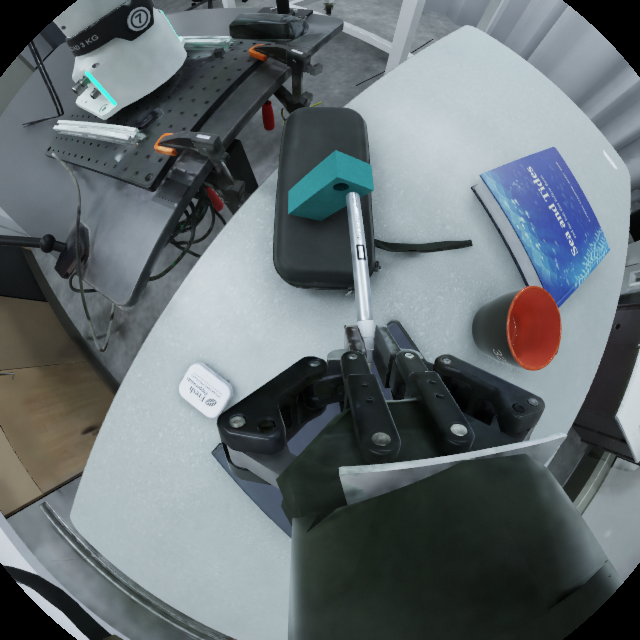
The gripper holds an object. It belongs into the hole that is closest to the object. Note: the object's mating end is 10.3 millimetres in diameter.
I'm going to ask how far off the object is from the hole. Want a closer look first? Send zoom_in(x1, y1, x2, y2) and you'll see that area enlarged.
zoom_in(310, 150, 410, 250)
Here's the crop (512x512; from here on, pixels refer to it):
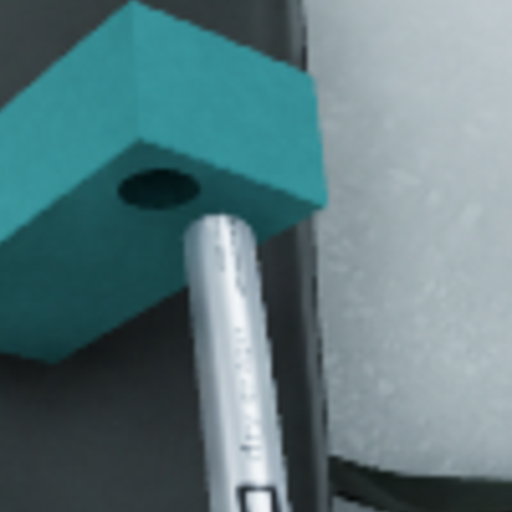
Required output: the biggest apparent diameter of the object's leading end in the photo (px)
69
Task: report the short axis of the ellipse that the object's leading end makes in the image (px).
42
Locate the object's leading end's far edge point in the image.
(218, 253)
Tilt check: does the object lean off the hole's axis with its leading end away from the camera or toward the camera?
away
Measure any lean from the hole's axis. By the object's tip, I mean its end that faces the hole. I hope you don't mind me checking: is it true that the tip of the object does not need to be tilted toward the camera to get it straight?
No
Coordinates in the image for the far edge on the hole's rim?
(161, 209)
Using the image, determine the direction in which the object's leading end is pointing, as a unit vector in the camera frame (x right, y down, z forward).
[-0.04, -0.97, 0.24]
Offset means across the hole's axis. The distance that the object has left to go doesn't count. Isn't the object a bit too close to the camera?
No
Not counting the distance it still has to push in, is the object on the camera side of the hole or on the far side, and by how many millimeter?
On the far side, 4.2 mm.
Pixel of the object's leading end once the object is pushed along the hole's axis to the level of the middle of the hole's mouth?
(215, 200)
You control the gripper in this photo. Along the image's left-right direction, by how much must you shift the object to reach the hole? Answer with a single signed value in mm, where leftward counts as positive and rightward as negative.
+8.2 mm
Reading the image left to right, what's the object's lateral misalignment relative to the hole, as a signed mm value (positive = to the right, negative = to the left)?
+8.2 mm
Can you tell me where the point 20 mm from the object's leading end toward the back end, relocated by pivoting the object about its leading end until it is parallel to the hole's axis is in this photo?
(225, 353)
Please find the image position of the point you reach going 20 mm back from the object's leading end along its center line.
(230, 340)
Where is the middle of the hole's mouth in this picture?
(159, 189)
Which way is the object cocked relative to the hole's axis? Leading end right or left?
left
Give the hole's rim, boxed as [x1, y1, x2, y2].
[117, 169, 200, 209]
